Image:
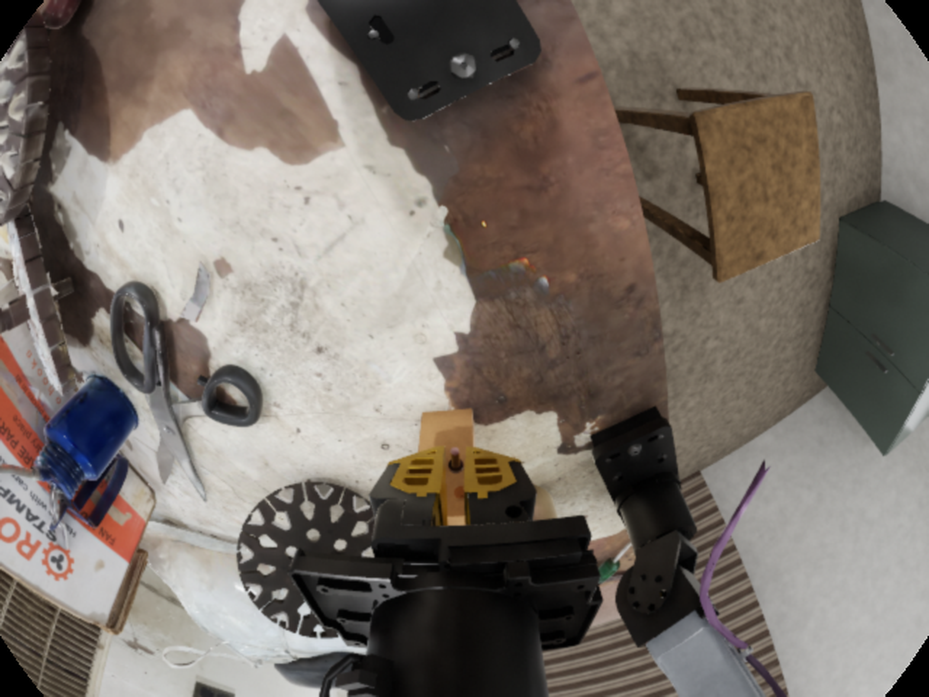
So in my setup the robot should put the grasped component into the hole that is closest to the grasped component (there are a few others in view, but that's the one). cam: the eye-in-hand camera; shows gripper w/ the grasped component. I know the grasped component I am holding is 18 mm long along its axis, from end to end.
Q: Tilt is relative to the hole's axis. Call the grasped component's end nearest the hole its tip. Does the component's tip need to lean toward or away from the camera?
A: It needs to lean toward the camera.
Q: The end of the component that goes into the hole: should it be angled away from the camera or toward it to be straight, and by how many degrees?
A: Toward the camera, 11°
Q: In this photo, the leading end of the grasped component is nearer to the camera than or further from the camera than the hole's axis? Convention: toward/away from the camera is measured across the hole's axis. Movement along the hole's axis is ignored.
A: Nearer
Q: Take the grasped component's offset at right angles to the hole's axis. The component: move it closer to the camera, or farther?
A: Farther
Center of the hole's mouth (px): x=461, y=492
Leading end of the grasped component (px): x=456, y=466
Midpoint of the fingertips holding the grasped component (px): x=455, y=457
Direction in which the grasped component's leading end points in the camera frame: [0.02, 0.69, 0.72]
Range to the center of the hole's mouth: 23.4 cm
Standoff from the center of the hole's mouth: 30.5 mm
